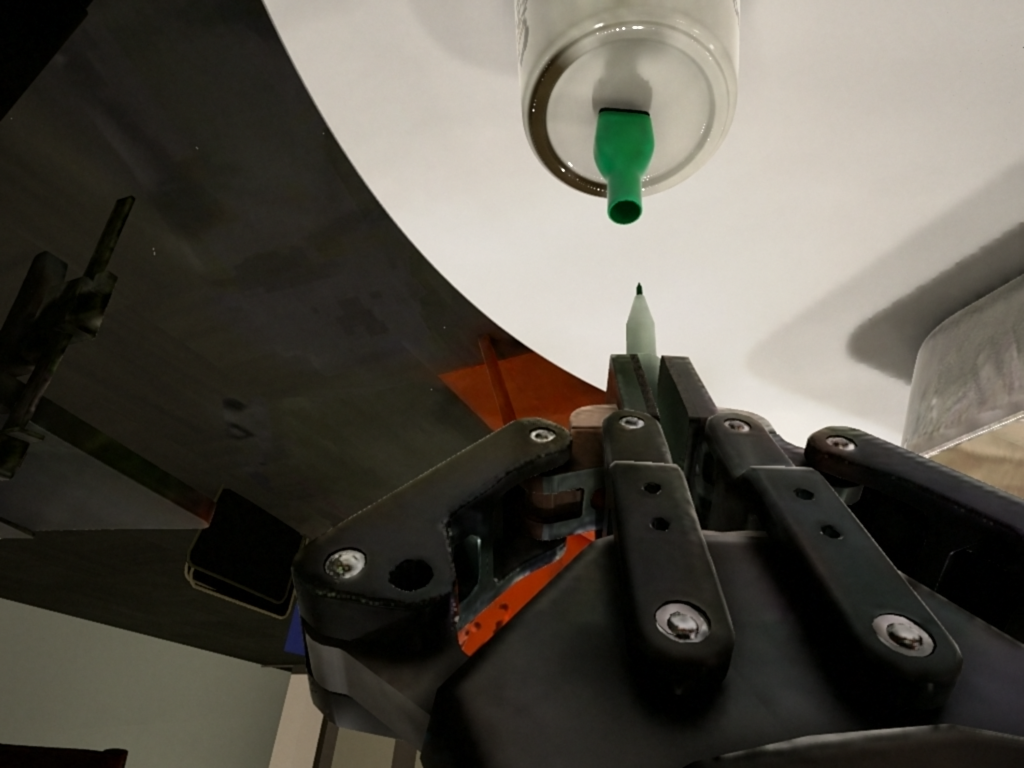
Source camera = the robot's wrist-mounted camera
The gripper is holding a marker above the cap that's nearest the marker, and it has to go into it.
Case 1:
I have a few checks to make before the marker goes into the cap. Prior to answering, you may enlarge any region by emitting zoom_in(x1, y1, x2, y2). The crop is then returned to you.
zoom_in(530, 180, 740, 390)
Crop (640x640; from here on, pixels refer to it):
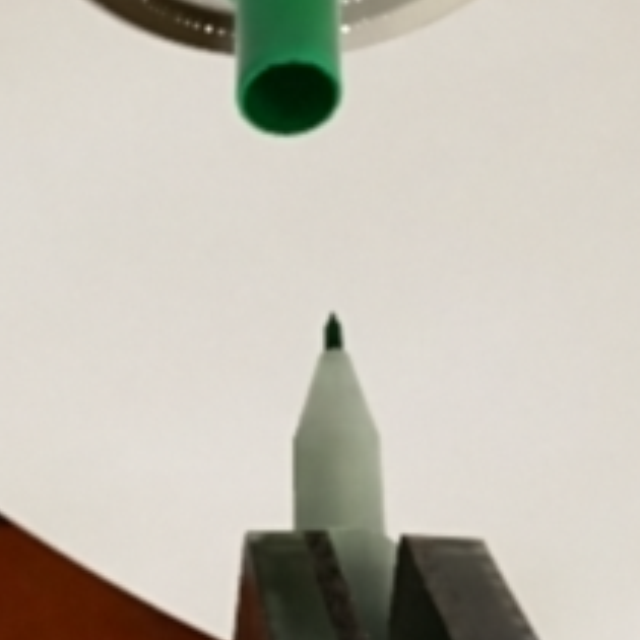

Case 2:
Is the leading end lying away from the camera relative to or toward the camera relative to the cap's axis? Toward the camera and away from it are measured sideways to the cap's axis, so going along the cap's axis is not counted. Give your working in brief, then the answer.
Leading end at [332, 309], cap at [289, 98]
Gap along the axis ≈ 24.1 mm
Pushed straight in, it lands at [326, 135]
Its miss has a component of 39.7 px away from the camera
Scale that way ≈ 7.43 px/mm
Offset = 39.7 / 7.43 = 5.3 mm
Answer: away

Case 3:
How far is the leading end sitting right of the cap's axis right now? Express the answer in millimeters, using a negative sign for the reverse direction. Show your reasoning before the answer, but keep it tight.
Leading end at [332, 309], cap at [289, 98]
Gap along the axis ≈ 24.1 mm
Pushed straight in, it lands at [326, 135]
Its miss has a component of 35.7 px right
Scale that way ≈ 9.93 px/mm
Offset = 35.7 / 9.93 = 3.6 mm
Answer: +3.6

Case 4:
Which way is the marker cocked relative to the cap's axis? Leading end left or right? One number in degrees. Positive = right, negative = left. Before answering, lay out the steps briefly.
Leading end at [332, 309]
20 mm back along its center line: [338, 500]
If it were straight, that would be at [338, 472]
The difference has a component of 0.3 px right
At about 11.05 px/mm, that's 0.3 / 11.05 = 0.0 mm
Its tail end leans asin(0.0 / 20) = 0° that way
Answer: 0

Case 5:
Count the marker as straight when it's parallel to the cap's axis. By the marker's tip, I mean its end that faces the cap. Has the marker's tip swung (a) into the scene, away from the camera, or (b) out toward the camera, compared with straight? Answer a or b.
b

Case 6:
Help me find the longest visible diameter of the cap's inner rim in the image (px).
93 px

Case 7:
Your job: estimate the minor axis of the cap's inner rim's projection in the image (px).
70 px

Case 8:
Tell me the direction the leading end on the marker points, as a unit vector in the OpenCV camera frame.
[0.03, -0.95, 0.32]

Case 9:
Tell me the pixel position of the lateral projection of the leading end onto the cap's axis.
[293, 273]
